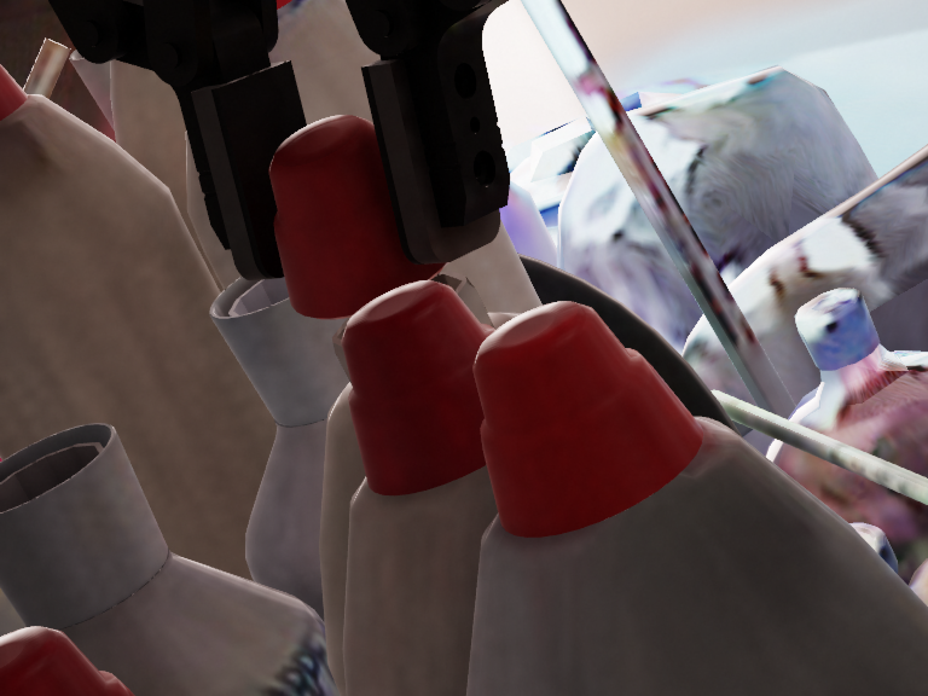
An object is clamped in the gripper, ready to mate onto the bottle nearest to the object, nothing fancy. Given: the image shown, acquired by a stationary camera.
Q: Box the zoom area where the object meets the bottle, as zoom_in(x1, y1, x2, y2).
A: zoom_in(250, 100, 570, 420)
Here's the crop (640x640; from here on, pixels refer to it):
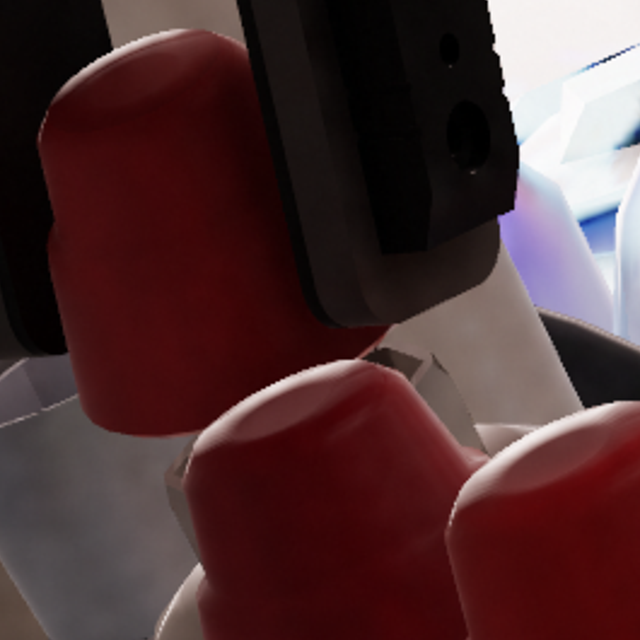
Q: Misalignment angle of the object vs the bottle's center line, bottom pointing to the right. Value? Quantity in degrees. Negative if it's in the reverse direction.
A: -1
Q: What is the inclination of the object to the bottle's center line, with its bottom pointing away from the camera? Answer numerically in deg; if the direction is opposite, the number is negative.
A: 9
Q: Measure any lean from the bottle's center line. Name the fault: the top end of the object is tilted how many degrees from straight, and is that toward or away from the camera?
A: 9 degrees toward the camera
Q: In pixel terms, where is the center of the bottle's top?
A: (299, 417)
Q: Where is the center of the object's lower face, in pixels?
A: (256, 334)
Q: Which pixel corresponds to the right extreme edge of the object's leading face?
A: (426, 251)
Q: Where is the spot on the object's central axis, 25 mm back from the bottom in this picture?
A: (147, 109)
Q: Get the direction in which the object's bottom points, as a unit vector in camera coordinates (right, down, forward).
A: [0.38, 0.81, 0.45]
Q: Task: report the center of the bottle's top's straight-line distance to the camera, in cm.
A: 59.6 cm
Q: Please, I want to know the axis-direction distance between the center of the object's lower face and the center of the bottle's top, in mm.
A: 9.1 mm
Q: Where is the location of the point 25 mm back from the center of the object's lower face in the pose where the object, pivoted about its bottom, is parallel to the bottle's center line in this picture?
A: (138, 98)
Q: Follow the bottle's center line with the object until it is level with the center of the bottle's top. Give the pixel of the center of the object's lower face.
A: (298, 418)
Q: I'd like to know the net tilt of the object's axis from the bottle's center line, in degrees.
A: 9°
